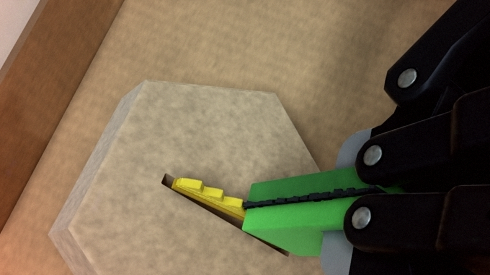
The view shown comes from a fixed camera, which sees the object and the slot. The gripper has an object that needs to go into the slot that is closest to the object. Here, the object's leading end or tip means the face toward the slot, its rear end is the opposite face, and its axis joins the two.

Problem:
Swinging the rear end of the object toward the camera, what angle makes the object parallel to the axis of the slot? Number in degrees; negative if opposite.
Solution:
2
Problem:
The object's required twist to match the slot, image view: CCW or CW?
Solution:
CW
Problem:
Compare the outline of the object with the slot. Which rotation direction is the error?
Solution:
Counterclockwise
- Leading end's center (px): (241, 215)
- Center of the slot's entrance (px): (230, 217)
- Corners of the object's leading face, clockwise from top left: (173, 178), (301, 238), (299, 247), (170, 188)
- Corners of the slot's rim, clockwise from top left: (165, 172), (291, 247), (288, 257), (160, 183)
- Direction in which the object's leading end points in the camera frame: [-0.60, 0.18, 0.78]
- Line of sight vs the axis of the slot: 34°
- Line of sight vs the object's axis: 37°
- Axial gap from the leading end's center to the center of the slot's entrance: 0.67 cm
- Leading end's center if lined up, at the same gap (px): (242, 214)
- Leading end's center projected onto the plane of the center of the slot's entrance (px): (229, 218)
